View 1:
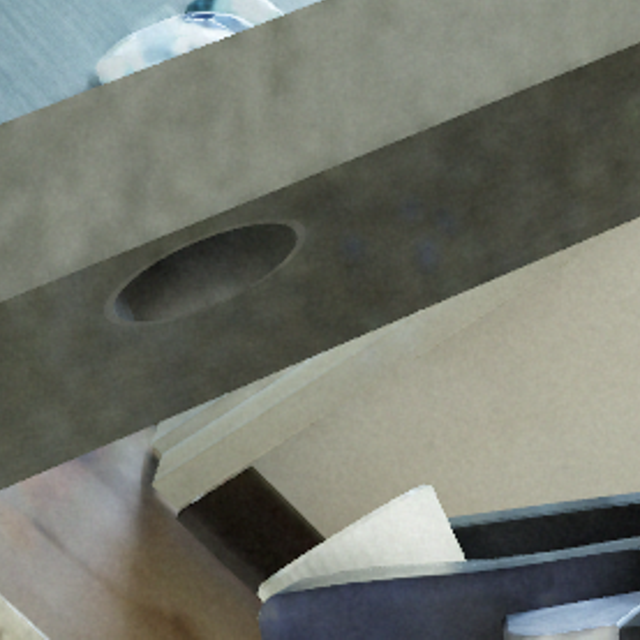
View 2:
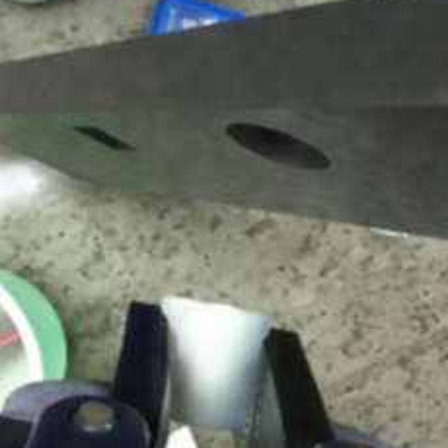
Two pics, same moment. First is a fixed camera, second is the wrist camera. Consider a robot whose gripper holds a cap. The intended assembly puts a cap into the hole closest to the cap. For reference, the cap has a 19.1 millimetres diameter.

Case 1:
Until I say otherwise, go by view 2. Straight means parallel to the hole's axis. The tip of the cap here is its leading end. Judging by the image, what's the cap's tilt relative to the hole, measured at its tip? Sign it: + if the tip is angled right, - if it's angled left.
-10°
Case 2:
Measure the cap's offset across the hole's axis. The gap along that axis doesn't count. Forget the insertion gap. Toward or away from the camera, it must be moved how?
Away from the camera
